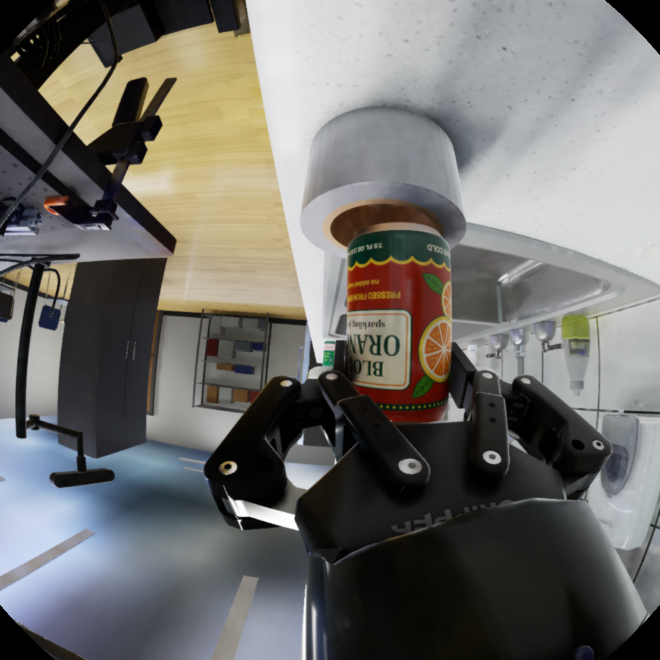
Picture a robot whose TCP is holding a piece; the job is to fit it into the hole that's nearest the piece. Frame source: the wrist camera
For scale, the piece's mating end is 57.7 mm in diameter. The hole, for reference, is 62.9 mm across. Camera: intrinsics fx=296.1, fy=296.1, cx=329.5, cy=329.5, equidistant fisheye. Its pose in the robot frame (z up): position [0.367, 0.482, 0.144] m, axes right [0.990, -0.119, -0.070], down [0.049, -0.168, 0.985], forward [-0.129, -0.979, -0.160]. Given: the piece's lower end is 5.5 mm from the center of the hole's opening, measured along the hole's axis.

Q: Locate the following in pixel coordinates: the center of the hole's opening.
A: [382, 232]

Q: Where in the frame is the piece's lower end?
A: [398, 236]

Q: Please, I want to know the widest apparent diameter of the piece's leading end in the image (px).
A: 86

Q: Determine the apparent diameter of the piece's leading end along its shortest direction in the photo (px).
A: 27

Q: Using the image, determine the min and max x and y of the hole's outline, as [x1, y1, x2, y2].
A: [330, 203, 435, 254]

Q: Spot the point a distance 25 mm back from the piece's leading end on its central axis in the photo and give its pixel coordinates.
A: [399, 279]

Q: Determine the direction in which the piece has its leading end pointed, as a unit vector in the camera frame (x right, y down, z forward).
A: [0.02, -1.00, 0.00]

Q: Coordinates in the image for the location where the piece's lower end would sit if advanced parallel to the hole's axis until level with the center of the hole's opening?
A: [398, 228]

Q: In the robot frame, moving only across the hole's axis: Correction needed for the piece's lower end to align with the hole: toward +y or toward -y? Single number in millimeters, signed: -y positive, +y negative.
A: 7.0

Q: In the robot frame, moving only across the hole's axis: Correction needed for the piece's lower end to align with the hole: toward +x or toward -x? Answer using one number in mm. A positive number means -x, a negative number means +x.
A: 8.4

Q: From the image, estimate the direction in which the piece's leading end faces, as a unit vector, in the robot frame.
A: [-0.03, 0.16, -0.99]

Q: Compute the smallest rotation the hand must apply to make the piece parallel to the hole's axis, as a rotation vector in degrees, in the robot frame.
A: [-9, -2, 0]

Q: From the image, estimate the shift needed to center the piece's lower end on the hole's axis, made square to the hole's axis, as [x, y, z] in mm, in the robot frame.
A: [-8.4, -7.0, 0.0]

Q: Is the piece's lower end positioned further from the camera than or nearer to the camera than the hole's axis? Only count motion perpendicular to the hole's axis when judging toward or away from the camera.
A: Nearer

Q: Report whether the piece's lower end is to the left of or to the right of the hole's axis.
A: Right

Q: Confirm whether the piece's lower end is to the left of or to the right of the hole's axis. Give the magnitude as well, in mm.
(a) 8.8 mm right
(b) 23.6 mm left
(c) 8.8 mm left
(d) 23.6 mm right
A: a

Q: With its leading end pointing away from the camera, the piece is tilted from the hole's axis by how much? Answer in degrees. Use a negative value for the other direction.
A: -10

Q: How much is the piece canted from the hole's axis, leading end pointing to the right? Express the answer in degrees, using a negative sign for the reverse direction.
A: -1
